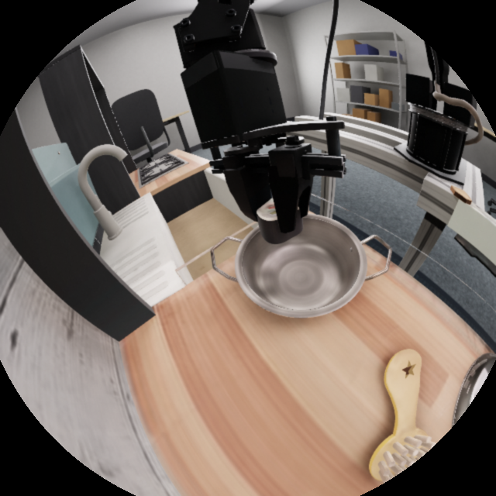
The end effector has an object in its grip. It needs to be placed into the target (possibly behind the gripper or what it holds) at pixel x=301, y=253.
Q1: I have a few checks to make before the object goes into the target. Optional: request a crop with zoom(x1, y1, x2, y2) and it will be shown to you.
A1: zoom(170, 170, 420, 420)
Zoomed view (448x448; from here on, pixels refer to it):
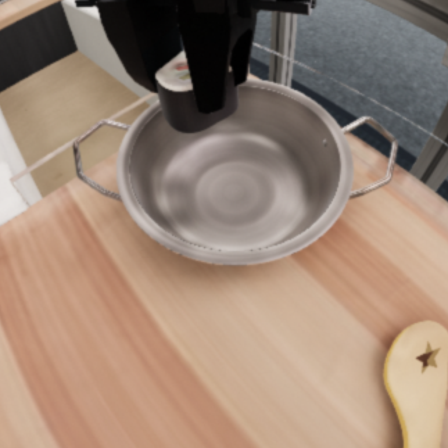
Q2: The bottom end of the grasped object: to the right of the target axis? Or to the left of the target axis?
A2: left
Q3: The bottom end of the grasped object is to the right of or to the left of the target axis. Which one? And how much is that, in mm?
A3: 13.3 mm left
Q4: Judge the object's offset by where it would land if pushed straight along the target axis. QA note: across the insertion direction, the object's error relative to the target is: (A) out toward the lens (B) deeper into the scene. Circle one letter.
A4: B
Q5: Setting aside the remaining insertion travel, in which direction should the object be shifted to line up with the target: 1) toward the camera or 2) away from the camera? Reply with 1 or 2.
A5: 1
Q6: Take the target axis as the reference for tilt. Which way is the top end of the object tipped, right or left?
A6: It's tipped left.
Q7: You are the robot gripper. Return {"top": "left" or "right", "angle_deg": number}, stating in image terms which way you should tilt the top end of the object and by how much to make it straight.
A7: {"top": "right", "angle_deg": 2}
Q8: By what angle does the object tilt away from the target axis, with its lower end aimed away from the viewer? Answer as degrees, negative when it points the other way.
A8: -7
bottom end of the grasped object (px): (201, 109)
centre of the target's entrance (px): (235, 149)
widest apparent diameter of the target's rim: 212 px
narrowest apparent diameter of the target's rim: 166 px
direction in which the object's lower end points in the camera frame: [0.23, 0.76, 0.60]
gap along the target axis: 3.3 mm
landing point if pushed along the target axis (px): (201, 115)
